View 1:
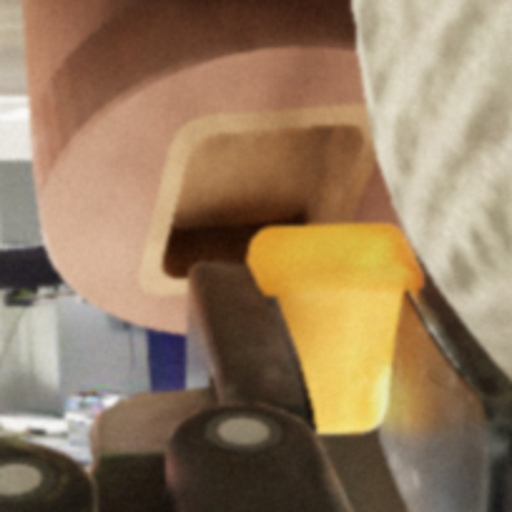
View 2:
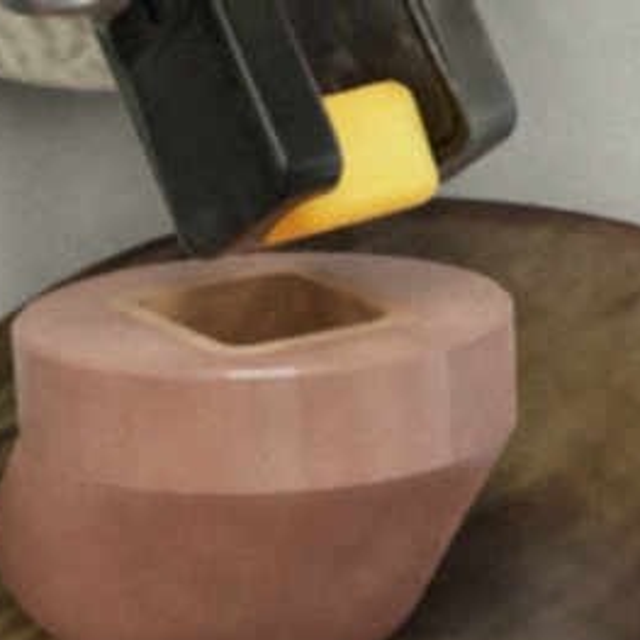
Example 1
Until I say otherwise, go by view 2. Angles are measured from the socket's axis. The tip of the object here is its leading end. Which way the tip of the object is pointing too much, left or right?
It points too much to the right.

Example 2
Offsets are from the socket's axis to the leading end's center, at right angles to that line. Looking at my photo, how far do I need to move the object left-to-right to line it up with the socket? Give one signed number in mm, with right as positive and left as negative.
-7 mm

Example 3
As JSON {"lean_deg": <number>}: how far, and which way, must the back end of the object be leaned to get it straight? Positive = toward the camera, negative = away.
{"lean_deg": 11}

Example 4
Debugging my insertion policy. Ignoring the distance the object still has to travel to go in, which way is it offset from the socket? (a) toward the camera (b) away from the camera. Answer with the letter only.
a

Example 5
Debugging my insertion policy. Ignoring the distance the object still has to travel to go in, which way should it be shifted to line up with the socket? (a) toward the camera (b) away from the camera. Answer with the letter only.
b

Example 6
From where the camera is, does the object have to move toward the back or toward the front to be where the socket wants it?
back
